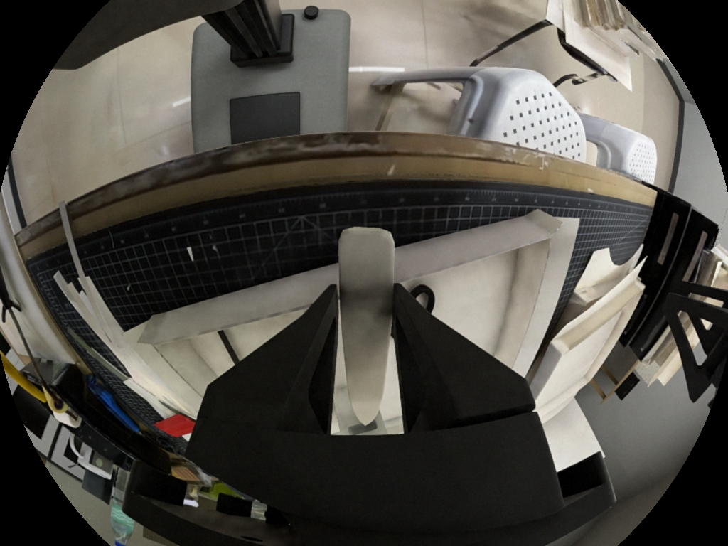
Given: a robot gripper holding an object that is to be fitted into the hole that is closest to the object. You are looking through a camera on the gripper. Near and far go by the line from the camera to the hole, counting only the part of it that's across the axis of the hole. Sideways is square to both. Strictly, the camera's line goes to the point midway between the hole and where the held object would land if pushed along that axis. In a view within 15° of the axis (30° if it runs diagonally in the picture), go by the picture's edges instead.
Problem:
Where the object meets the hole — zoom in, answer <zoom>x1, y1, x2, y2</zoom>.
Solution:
<zoom>300, 360, 400, 460</zoom>
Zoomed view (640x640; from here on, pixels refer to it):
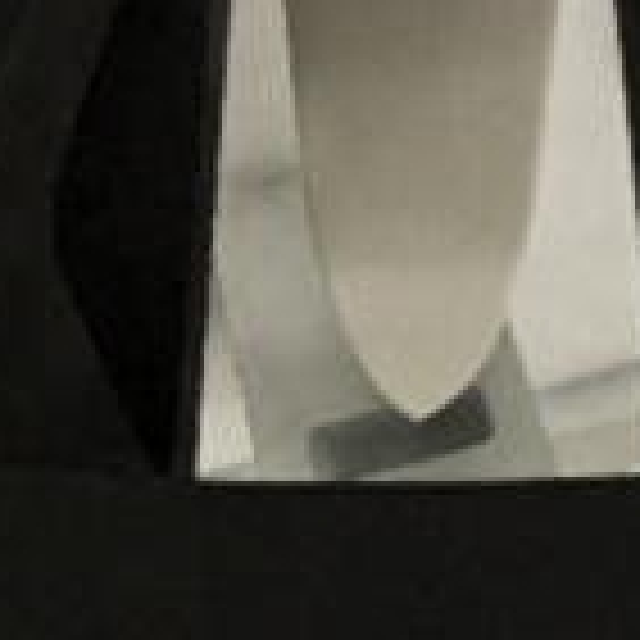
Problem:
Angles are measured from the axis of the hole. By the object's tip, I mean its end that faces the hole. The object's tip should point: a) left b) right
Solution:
b
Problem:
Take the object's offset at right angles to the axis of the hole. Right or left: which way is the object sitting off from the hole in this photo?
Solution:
right
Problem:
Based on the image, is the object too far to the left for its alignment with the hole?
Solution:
No
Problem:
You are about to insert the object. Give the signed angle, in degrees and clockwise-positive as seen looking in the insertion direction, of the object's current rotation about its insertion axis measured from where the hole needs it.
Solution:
+21°
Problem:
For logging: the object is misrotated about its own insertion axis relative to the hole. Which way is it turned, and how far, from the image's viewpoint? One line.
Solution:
clockwise 21 degrees
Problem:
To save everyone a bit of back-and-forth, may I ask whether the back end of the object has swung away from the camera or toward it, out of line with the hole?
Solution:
Toward
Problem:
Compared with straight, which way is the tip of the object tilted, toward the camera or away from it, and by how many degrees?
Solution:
Away from the camera, 5°
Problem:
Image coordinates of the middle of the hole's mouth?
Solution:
x=399, y=436
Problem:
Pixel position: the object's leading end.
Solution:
x=417, y=410
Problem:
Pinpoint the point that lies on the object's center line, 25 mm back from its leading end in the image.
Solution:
x=418, y=341
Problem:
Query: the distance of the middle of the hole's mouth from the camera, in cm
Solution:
25.0 cm
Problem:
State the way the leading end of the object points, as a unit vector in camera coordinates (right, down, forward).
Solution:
[0.00, 0.82, 0.57]
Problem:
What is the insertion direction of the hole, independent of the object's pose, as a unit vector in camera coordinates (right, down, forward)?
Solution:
[0.17, 0.82, 0.55]
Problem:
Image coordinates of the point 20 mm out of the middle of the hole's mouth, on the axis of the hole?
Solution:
x=372, y=385
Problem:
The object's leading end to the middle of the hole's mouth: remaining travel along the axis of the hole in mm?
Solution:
7.8 mm
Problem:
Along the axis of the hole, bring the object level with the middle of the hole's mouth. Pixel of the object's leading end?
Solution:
x=426, y=429
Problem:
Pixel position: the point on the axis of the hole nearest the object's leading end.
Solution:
x=389, y=417
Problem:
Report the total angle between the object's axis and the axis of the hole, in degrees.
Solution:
10
